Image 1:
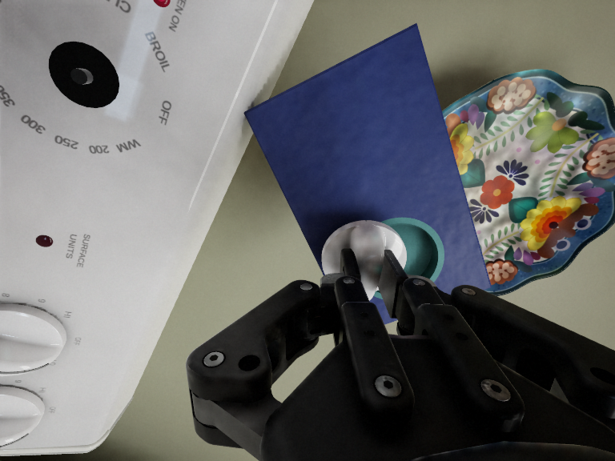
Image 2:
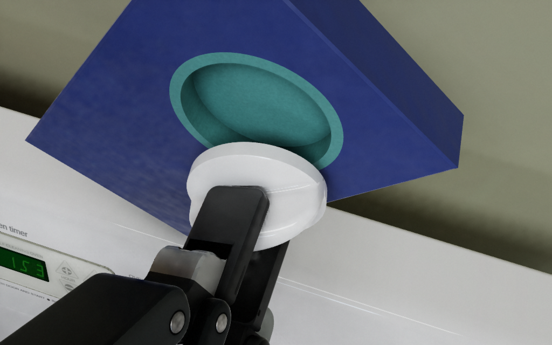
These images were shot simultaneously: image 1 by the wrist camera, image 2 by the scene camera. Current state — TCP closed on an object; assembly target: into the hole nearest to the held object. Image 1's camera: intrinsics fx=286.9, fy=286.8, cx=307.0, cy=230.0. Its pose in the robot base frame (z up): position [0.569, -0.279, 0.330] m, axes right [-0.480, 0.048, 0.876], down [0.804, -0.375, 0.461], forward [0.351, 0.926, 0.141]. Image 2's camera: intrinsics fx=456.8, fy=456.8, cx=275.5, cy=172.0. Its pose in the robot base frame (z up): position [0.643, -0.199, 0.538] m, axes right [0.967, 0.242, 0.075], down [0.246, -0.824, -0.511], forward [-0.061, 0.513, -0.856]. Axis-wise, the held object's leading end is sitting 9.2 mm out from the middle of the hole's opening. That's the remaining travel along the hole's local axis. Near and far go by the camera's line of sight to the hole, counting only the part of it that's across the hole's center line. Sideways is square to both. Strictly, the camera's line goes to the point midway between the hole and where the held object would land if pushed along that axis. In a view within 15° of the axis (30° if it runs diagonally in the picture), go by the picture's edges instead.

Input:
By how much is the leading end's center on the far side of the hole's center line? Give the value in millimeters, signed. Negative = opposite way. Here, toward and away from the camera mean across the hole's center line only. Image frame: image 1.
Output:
-18.3

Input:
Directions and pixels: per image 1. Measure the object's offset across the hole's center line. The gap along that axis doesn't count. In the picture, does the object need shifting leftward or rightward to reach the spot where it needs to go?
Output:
It needs shifting rightward.

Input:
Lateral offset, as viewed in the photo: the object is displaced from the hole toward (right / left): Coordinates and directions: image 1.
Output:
Left

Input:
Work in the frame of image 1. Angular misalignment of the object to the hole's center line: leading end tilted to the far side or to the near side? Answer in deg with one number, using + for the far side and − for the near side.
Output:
-9

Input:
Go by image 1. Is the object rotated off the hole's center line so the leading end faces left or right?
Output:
right

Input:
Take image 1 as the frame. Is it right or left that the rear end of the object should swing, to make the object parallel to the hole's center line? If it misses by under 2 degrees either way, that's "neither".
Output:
right
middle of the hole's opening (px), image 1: (397, 261)
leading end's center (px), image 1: (362, 256)
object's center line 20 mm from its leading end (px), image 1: (368, 277)
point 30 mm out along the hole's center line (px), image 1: (412, 284)
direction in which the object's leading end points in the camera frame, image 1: [0.01, -0.50, 0.87]
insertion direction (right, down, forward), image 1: [0.02, -0.33, 0.94]
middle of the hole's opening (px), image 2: (254, 122)
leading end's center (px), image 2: (258, 187)
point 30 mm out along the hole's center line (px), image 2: (222, 199)
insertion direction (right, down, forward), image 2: [0.29, -0.81, 0.51]
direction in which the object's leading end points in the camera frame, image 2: [0.13, -0.79, 0.60]
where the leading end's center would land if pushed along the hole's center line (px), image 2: (265, 167)
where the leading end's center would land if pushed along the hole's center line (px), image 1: (360, 250)
